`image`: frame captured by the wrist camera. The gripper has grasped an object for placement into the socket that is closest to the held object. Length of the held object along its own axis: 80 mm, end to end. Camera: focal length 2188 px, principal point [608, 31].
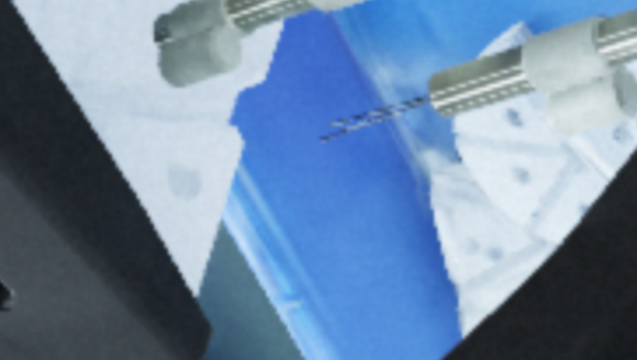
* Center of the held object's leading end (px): [324, 132]
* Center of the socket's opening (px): [181, 179]
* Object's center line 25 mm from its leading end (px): [611, 43]
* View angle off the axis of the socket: 46°
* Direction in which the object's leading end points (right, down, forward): [-0.84, 0.26, 0.47]
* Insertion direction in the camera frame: [-0.81, 0.24, 0.53]
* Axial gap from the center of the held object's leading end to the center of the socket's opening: 16.3 mm
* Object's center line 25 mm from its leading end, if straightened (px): [601, 51]
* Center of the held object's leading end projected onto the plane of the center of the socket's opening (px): [166, 179]
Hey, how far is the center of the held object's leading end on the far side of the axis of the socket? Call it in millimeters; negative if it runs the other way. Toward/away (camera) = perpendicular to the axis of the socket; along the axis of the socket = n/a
-1.6
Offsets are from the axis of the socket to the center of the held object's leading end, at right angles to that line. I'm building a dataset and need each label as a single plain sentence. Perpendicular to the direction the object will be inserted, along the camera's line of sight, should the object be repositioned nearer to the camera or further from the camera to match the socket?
It should be repositioned further from the camera.
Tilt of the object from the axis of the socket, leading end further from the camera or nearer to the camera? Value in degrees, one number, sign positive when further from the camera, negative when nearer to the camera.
-4
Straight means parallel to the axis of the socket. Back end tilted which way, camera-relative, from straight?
Away from the camera.
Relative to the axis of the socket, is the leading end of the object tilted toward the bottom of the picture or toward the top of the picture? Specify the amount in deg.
Down, 1°
